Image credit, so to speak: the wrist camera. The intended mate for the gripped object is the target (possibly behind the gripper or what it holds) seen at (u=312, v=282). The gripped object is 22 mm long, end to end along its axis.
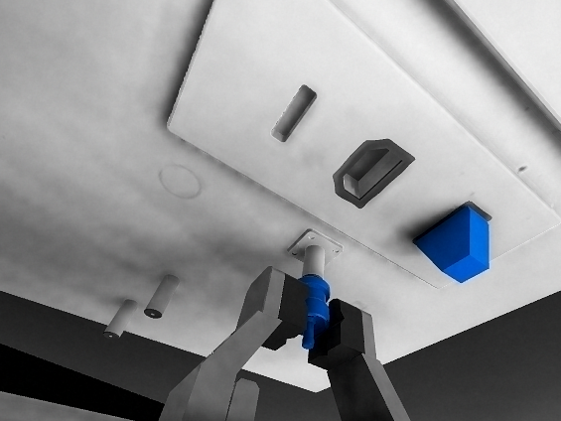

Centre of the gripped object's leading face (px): (310, 288)
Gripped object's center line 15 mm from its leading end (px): (308, 325)
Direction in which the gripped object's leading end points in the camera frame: [0.01, -0.60, 0.80]
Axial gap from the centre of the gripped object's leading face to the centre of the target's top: 3 mm
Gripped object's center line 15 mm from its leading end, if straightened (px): (306, 327)
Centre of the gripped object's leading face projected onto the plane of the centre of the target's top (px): (310, 281)
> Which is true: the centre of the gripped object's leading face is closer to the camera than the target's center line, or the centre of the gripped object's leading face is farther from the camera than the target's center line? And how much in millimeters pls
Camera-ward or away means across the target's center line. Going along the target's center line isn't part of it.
0 mm
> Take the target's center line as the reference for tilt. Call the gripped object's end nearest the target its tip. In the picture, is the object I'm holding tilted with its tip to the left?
Yes
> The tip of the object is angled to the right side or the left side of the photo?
It is angled to the left side.
